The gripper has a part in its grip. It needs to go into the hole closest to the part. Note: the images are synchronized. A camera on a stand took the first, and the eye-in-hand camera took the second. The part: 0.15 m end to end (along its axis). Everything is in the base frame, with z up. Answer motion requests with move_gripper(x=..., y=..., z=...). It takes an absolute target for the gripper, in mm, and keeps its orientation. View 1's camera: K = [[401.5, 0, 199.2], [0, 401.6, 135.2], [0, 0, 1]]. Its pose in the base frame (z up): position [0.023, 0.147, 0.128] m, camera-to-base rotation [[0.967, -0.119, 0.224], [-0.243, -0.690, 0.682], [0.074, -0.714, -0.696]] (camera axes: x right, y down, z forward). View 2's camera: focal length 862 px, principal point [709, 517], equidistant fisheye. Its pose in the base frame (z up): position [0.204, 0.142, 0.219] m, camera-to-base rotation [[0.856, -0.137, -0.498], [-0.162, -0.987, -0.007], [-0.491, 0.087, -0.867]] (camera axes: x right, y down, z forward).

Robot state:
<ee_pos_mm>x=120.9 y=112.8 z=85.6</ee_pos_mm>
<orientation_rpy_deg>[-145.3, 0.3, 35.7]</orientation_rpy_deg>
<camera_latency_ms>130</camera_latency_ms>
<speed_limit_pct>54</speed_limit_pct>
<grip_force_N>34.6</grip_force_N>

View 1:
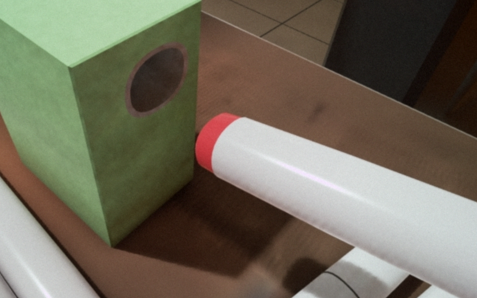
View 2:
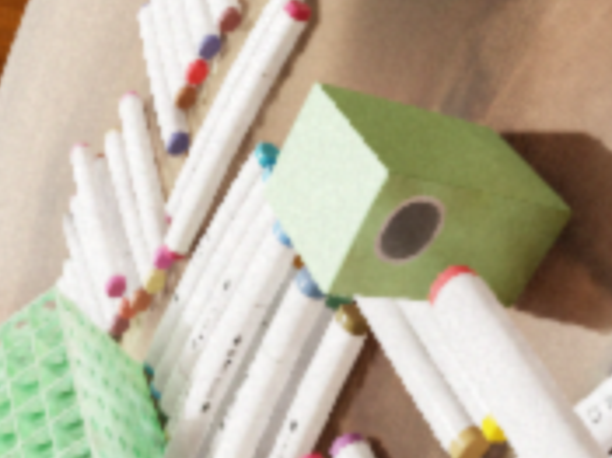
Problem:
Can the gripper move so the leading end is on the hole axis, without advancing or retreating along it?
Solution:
move_gripper(x=123.2, y=114.4, z=89.7)
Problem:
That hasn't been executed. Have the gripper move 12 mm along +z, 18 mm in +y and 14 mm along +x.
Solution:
move_gripper(x=134.9, y=130.8, z=97.6)
